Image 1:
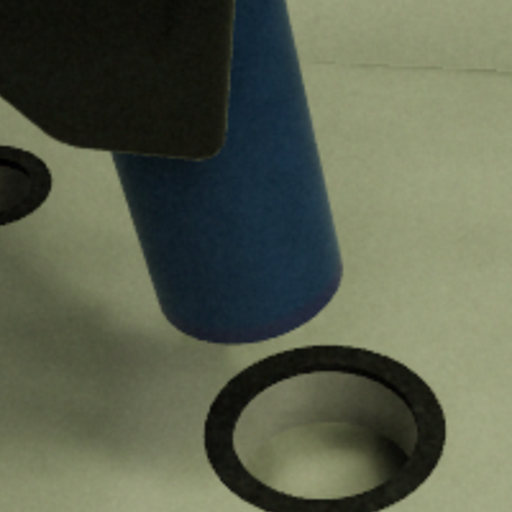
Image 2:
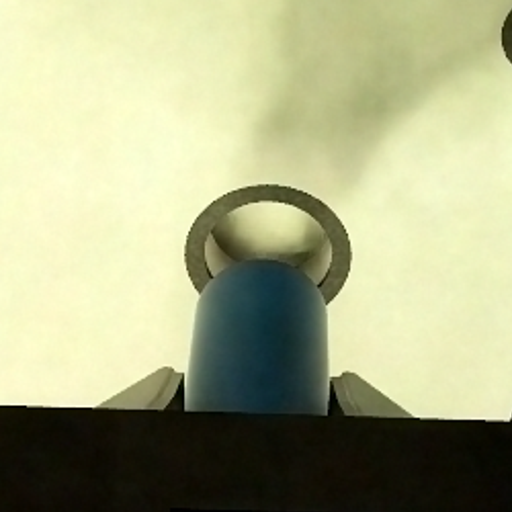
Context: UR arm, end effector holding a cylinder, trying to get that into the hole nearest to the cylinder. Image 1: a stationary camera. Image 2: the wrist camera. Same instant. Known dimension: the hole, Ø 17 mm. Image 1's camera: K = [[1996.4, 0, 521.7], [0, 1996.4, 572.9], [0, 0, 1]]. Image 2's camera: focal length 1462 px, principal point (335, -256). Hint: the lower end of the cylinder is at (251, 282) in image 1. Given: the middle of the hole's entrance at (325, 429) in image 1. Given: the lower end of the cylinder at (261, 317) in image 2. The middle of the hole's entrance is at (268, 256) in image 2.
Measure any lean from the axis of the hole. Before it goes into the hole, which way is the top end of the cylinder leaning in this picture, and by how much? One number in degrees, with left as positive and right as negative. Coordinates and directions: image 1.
8°
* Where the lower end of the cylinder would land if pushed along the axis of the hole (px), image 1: (265, 432)
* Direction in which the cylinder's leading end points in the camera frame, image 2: [-0.02, -0.18, 0.98]
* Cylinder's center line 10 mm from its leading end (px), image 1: (226, 191)
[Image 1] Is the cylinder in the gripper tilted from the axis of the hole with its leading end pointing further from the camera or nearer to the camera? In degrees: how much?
1° nearer
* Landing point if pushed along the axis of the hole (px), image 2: (267, 221)
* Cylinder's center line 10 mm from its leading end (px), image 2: (258, 367)
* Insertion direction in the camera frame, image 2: [0.00, -0.31, 0.95]
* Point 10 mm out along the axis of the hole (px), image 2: (265, 307)
